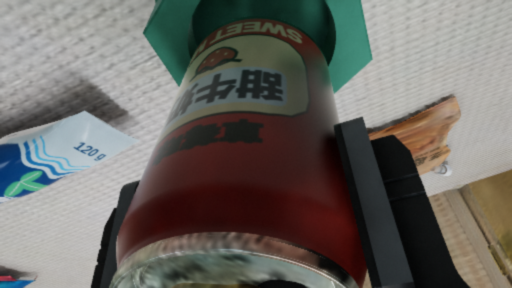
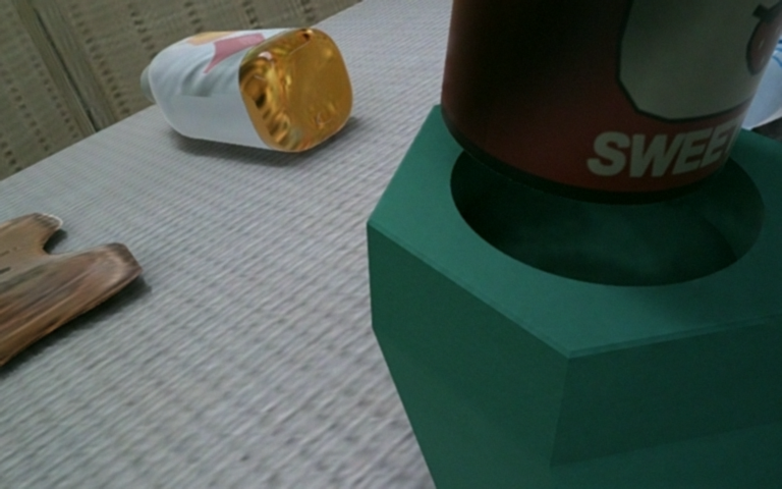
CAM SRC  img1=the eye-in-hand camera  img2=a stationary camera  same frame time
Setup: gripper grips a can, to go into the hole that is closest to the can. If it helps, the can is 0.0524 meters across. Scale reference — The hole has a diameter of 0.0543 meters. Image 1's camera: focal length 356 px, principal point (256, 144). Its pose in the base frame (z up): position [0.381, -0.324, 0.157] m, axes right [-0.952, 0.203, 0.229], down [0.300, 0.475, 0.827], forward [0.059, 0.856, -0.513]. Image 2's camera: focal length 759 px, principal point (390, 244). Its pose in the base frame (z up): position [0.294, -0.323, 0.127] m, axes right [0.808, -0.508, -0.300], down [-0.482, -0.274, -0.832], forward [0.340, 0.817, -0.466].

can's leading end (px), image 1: (258, 84)
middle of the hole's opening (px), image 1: (261, 47)
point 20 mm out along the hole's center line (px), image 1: (264, 77)
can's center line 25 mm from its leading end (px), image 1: (254, 123)
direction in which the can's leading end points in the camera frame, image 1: [0.06, -0.64, 0.76]
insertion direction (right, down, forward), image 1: [-0.02, -0.69, 0.72]
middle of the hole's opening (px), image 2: (601, 185)
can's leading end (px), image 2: (580, 120)
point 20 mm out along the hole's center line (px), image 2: (620, 83)
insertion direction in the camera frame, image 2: [0.02, 0.78, 0.63]
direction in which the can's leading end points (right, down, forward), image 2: [-0.07, 0.76, 0.65]
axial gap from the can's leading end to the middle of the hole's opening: 7 mm
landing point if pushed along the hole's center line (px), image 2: (575, 152)
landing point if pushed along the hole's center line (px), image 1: (258, 74)

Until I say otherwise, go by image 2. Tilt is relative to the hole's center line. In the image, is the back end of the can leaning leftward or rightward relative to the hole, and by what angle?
Rightward, 6°

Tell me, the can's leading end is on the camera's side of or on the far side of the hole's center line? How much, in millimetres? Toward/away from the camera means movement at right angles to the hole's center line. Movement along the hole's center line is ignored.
10 mm to the far side

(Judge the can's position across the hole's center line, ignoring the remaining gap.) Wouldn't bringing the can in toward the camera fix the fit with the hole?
Yes

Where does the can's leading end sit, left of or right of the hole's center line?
left

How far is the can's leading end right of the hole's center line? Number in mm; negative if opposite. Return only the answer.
-6

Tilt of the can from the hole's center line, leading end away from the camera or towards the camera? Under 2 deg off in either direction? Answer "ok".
ok

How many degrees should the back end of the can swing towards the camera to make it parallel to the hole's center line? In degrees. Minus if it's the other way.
0

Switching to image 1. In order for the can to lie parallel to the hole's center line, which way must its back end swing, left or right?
right

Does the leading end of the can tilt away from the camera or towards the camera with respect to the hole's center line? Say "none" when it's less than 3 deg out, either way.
away
